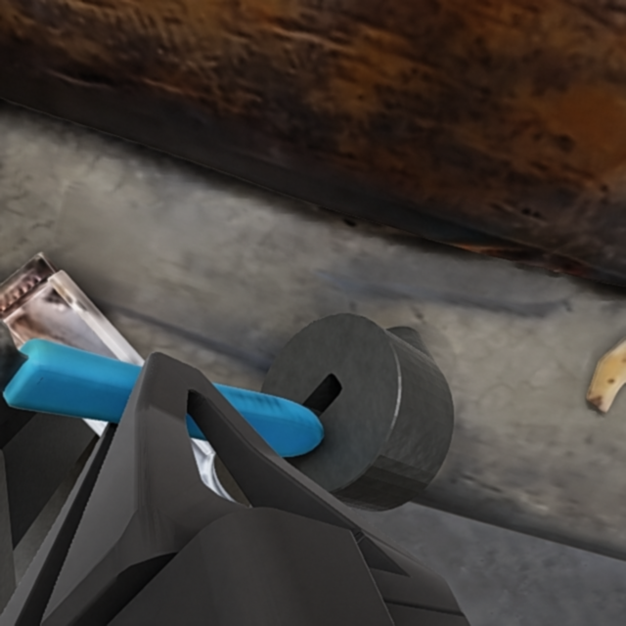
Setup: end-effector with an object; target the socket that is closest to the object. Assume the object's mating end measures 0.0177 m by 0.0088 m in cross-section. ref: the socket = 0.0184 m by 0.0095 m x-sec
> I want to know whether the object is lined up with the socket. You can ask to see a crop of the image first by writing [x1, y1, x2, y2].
[200, 300, 440, 540]
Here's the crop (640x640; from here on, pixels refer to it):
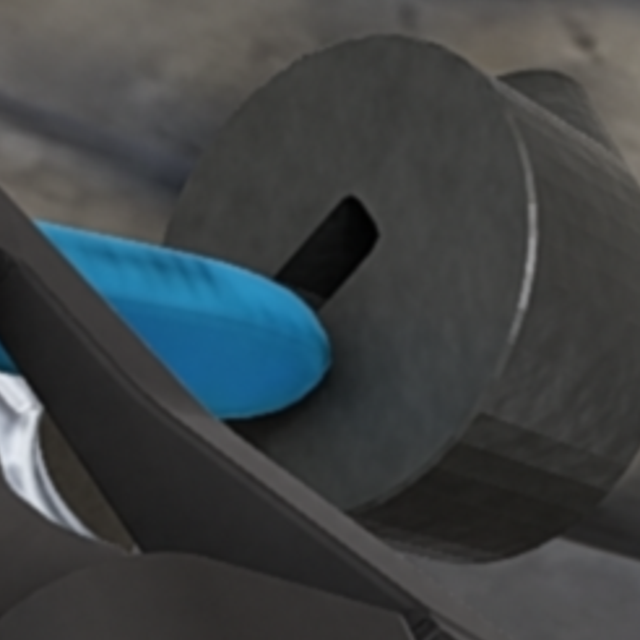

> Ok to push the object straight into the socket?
No. Tilt the object's tail end 4 degrees up in the image and 7 degrees farther from the camera, pivoting on its leading end. Roll it 4 degrees counterclockwise, as seen from its tail end. Move the object 12.2 mm up in the image and 4.2 mm farther from the camera. Then guide it straight in.
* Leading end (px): x=303, y=362
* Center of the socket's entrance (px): x=321, y=264
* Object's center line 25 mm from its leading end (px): x=172, y=334
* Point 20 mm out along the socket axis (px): x=214, y=218
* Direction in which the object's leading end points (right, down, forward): [0.58, 0.29, 0.76]
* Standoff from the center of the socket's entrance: 1.2 mm
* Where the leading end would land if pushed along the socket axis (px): x=309, y=364
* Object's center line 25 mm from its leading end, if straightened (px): x=160, y=311
